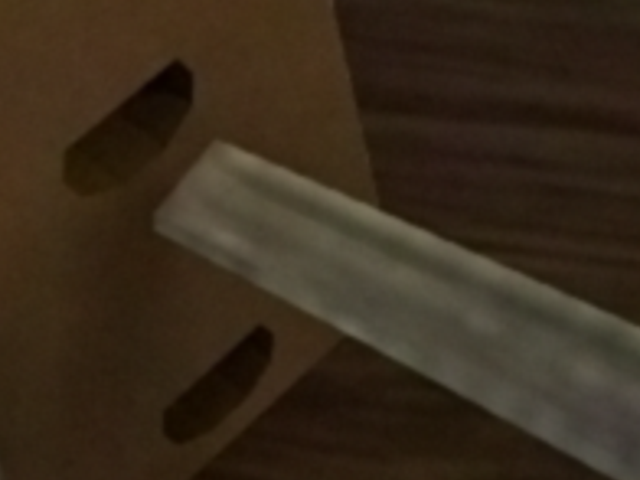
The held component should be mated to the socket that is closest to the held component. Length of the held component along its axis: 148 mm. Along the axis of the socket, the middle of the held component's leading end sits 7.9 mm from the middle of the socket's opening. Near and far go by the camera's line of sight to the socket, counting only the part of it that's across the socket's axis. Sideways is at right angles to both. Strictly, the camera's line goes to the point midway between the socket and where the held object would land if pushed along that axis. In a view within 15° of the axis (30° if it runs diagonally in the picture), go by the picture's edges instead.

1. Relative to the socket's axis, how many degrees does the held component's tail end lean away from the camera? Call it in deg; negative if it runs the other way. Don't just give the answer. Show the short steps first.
If it were straight, the held component would be seen about 56° from end-on
It's seen about 61° from end-on
Its tail end leans 61 - 56 = 5° away from the camera, so its leading end points toward the camera
So: +5
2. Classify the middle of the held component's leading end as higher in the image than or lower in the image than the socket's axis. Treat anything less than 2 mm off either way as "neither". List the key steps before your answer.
Leading end at (189, 187), socket at (132, 136)
Gap along the axis ≈ 7.9 mm
Pushed straight in, it lands at (129, 140)
Its miss has a component of 5.3 px down in the image
Scale that way ≈ 11.55 px/mm
Offset = 5.3 / 11.55 = 0.5 mm
So: neither
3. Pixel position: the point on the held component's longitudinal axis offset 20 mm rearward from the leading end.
(385, 283)
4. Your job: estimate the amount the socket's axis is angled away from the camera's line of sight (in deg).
54
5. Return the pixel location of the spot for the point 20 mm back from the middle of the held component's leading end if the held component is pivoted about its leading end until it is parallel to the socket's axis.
(354, 316)
